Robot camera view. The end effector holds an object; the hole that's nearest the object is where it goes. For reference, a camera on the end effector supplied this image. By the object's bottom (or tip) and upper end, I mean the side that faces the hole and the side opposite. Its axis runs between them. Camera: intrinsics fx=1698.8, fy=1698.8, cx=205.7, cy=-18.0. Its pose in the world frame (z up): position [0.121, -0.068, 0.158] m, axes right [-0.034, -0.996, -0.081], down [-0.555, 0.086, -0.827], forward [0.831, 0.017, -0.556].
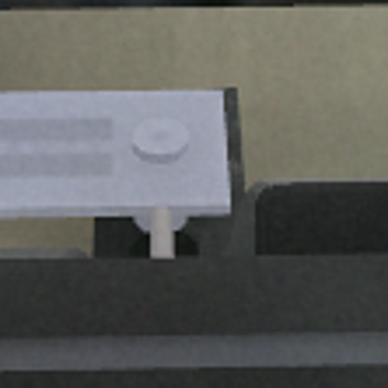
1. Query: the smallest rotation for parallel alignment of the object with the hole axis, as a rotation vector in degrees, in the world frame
[-5, 0, 0]
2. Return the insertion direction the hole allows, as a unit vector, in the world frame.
[0.00, 0.00, -1.00]
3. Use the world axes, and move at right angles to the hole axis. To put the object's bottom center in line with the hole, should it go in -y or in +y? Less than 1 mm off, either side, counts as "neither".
neither
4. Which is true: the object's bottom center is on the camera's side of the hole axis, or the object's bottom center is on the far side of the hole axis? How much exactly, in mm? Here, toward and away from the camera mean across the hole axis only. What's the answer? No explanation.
2.8 mm to the far side
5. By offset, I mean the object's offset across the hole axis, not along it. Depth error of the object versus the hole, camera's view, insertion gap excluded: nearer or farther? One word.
farther
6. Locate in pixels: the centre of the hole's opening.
(163, 253)
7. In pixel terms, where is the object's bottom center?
(160, 216)
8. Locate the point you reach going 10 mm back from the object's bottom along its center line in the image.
(160, 148)
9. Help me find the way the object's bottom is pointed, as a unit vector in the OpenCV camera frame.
[-0.01, 0.83, 0.56]
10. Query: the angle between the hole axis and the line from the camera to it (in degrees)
47
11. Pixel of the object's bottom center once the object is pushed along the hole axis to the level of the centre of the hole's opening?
(163, 236)
